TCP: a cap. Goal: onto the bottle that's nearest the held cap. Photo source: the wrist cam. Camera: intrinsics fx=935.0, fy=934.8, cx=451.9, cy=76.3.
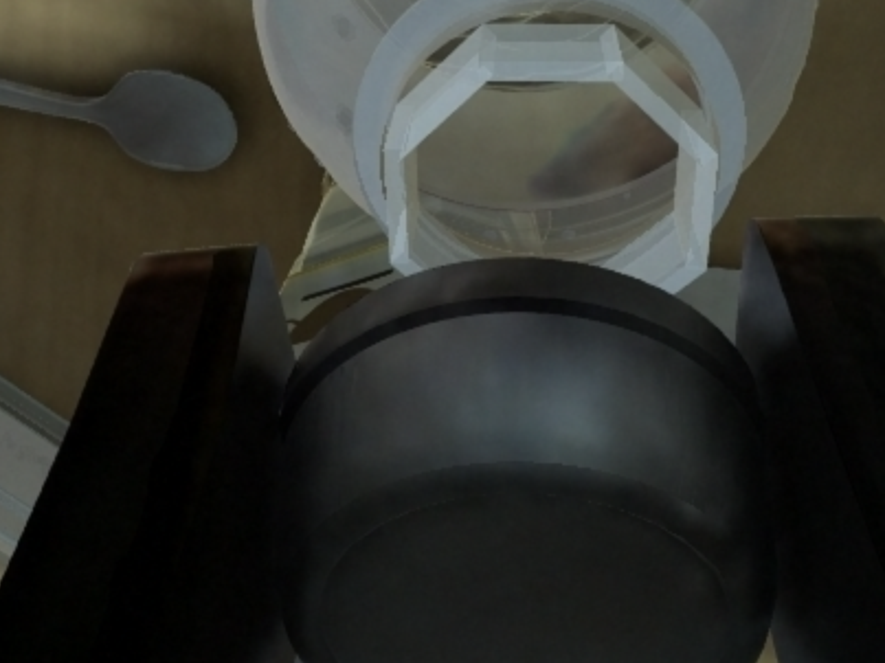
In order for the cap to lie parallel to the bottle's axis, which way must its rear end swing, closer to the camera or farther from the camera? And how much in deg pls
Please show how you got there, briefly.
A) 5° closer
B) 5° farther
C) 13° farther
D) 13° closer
Leading end at (518, 446)
10 mm back along its center line: (521, 605)
If it were straight, that would be at (519, 594)
The difference has a component of 11.8 px farther from the camera
At about 13.25 px/mm, that's 11.8 / 13.25 = 0.9 mm
Its rear end leans asin(0.9 / 10) = 5° that way, so its leading end points closer to the camera
Answer: A
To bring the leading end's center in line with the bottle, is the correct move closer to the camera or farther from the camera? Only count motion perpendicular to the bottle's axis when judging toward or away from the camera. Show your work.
Leading end at (518, 446), bottle at (548, 212)
Gap along the axis ≈ 13.3 mm
Pushed straight on, it lands at (518, 309)
Its miss has a component of 96.8 px farther from the camera
Scale that way ≈ 11.49 px/mm
Offset = 96.8 / 11.49 = 8.4 mm
Answer: Closer
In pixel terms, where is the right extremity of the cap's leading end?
(768, 445)
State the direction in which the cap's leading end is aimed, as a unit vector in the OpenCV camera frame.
[0.05, -0.48, 0.87]
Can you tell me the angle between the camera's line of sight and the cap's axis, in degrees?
51°
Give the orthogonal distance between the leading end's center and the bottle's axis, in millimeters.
8.8 mm
